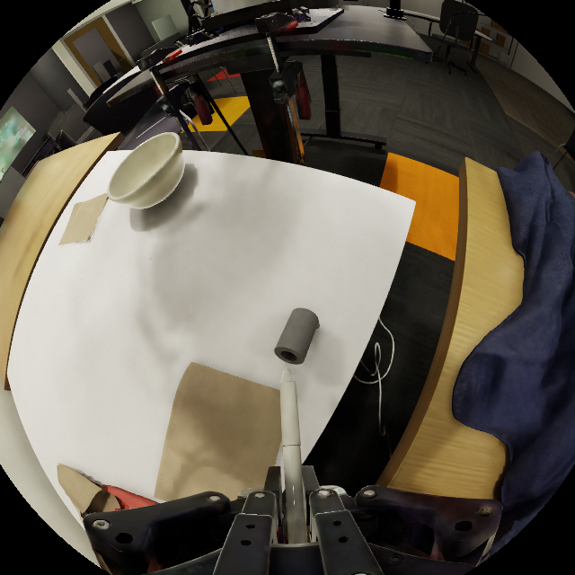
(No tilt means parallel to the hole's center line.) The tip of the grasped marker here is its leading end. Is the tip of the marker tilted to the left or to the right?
The tip is tilted to the left.
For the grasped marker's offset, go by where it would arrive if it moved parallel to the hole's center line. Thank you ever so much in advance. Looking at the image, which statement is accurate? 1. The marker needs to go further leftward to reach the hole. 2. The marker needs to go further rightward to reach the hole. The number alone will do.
1
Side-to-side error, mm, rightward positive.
2.3 mm
